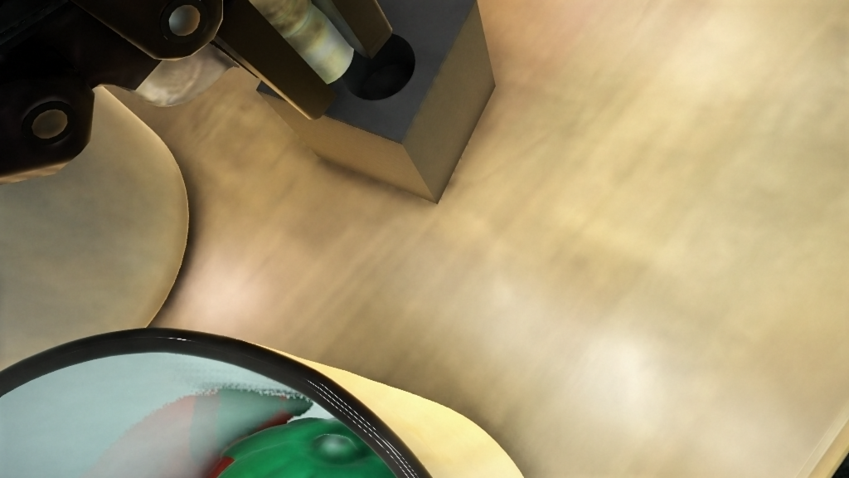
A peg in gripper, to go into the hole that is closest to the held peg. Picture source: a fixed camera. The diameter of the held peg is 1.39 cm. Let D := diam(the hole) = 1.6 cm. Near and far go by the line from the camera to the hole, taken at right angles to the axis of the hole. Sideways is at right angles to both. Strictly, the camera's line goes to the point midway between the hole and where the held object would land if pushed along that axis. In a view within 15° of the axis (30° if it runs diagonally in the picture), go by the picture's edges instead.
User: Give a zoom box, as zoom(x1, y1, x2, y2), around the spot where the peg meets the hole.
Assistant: zoom(210, 0, 440, 230)
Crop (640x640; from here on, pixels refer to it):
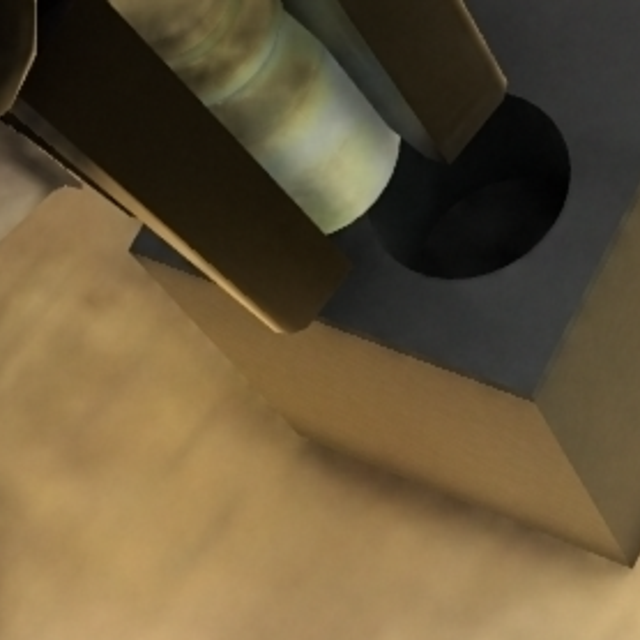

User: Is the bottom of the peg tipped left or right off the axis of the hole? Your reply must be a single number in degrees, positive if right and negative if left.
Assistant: 6

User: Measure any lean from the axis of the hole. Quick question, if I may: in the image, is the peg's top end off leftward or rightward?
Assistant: It is off 6° leftward.
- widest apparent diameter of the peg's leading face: 193 px
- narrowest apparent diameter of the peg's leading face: 151 px
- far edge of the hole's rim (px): (421, 108)
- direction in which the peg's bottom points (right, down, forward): [0.32, 0.25, 0.92]
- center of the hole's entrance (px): (467, 183)
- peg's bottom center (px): (318, 157)
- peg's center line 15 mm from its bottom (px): (208, 35)
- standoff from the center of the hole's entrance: 0.99 cm
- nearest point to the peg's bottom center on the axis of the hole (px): (427, 107)
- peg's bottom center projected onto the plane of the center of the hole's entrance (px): (365, 229)
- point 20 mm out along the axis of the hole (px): (379, 17)
